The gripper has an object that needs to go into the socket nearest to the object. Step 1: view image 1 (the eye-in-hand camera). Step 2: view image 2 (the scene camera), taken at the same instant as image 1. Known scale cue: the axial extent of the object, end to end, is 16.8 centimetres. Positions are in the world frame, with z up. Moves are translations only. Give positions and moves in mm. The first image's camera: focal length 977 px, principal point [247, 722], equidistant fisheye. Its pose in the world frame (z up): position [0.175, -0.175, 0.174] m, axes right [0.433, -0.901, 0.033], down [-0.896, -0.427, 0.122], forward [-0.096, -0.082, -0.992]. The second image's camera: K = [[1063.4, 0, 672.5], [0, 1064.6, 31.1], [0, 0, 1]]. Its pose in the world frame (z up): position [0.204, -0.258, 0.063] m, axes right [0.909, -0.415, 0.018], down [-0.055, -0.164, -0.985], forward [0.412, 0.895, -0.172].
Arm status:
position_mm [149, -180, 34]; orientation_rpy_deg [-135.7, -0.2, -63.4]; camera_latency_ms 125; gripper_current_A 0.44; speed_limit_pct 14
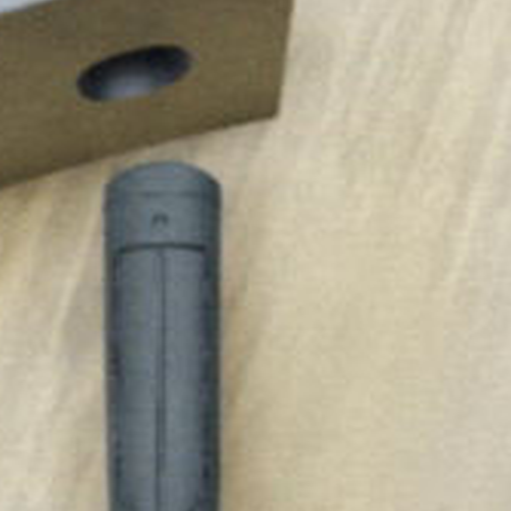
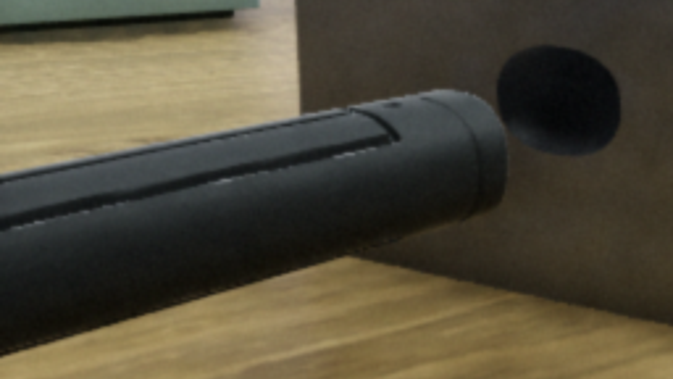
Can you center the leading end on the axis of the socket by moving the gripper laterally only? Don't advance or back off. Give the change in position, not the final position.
[0, 0, 2]
